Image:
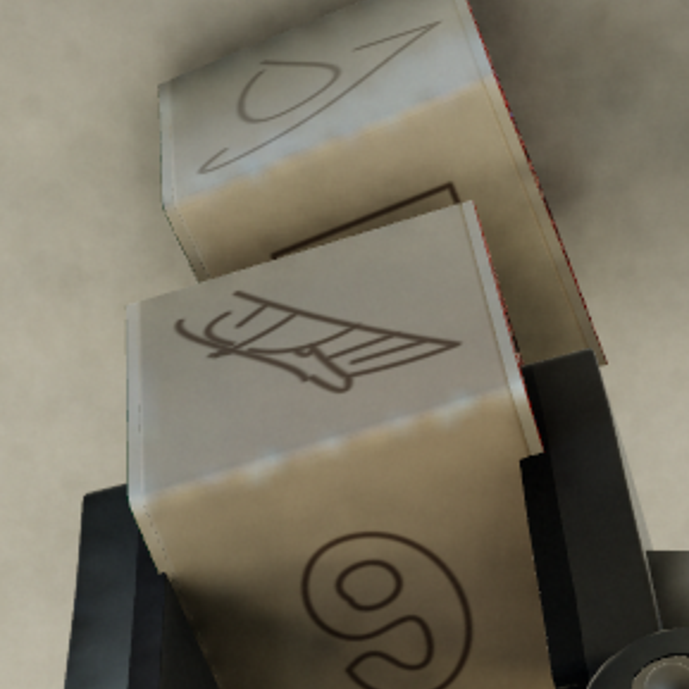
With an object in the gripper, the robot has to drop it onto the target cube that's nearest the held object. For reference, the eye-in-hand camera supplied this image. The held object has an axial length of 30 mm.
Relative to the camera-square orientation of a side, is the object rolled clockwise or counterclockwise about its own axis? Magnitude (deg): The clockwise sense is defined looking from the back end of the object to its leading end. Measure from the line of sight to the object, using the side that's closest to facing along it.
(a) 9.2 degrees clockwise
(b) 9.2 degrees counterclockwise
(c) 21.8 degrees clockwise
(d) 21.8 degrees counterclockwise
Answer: b

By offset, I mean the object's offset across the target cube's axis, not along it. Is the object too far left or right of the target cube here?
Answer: left

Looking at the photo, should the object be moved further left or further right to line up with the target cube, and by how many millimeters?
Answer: Further right, 5.2 mm

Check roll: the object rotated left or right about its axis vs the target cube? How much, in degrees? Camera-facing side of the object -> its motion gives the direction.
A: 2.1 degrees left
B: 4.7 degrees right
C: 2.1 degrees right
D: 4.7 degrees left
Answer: B

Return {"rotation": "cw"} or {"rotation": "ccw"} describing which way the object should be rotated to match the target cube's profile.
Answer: {"rotation": "ccw"}

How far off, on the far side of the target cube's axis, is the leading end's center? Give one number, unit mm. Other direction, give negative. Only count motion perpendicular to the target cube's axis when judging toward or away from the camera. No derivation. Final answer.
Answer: 6.3

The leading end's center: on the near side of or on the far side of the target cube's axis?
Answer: Far side

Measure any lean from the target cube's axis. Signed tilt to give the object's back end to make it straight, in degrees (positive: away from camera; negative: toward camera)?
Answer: -3.7°

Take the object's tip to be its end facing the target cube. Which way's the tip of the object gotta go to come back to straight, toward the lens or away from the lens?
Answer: Away

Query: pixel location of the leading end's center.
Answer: [350, 395]

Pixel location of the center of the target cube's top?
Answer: [392, 289]

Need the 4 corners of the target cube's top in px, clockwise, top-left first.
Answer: [160, 206], [495, 71], [610, 368], [297, 490]

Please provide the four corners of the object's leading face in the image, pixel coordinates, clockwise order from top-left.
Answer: [125, 301], [472, 196], [560, 483], [238, 578]

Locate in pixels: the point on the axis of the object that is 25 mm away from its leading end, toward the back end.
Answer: [377, 566]

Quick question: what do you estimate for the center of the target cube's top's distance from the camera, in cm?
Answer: 20.9 cm

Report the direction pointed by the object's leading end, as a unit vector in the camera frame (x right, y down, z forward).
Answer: [-0.10, -0.54, 0.83]

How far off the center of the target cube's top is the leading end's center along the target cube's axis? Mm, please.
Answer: 5.6 mm

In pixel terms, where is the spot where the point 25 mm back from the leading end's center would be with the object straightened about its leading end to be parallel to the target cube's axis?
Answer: [375, 548]

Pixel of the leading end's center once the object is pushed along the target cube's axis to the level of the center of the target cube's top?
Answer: [345, 365]
